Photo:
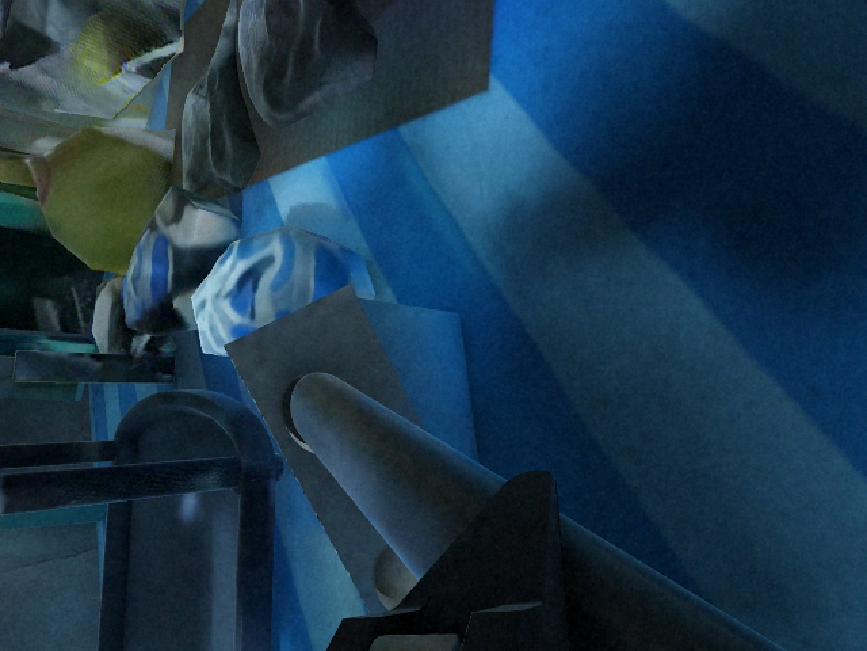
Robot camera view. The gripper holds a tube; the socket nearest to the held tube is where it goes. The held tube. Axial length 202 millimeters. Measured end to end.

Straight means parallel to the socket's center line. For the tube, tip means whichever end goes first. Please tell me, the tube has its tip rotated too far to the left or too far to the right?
Too far to the left.

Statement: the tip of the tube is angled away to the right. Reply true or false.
false

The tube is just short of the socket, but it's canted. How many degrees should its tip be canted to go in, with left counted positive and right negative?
-7°

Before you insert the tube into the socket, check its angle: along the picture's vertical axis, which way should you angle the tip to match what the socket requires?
Down

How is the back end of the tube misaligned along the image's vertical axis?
Tilted down

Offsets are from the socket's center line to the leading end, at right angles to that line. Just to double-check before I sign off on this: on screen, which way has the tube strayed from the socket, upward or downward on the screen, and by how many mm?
Upward, 2 mm

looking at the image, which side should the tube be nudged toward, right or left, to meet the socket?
left

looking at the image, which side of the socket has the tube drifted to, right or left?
right
